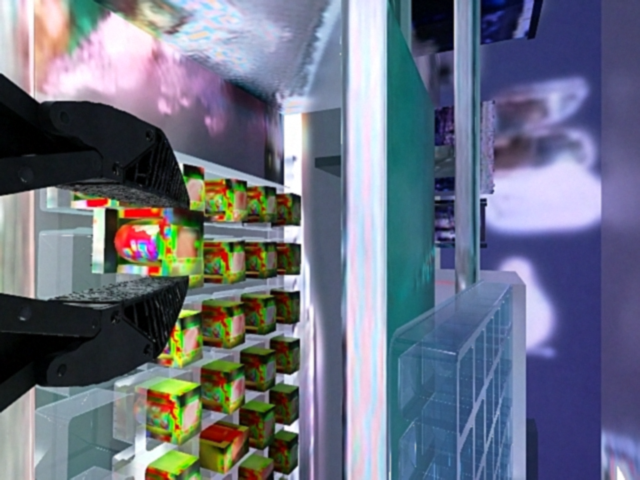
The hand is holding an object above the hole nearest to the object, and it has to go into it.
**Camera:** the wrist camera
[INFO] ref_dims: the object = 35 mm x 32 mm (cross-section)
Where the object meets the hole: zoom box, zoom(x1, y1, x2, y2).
zoom(30, 120, 250, 340)
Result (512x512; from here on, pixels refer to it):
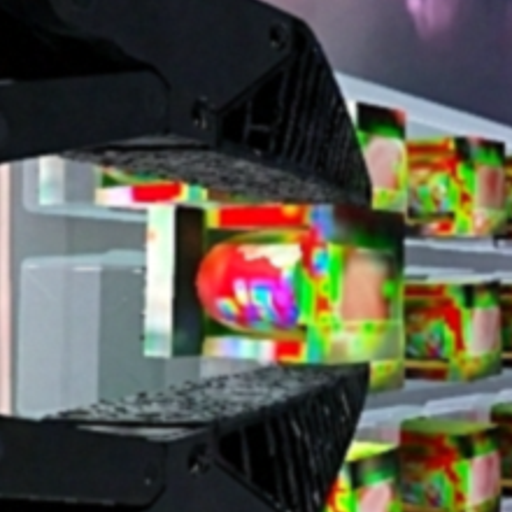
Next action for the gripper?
Swing the object's back end 3° further from the camera, pivoting on its leading end. Move the object 0.0134 m toward the bottom of the picture and 0.0022 m further from the camera. Then guide it straight in.
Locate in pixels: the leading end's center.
[206, 281]
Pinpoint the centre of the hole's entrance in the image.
[182, 337]
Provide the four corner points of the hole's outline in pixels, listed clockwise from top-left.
[101, 249], [254, 257], [251, 412], [97, 433]
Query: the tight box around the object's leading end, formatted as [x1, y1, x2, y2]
[139, 221, 265, 339]
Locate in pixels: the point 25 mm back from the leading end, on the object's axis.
[279, 283]
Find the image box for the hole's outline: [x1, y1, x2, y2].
[97, 249, 254, 433]
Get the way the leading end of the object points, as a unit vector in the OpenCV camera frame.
[-0.89, -0.01, 0.46]
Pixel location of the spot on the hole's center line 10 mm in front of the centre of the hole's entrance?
[212, 338]
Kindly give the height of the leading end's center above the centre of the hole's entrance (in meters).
0.0102
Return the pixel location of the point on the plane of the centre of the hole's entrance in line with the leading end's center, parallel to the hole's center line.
[176, 281]
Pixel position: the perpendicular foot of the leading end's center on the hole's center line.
[212, 338]
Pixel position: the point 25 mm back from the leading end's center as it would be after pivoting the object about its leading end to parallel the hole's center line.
[285, 282]
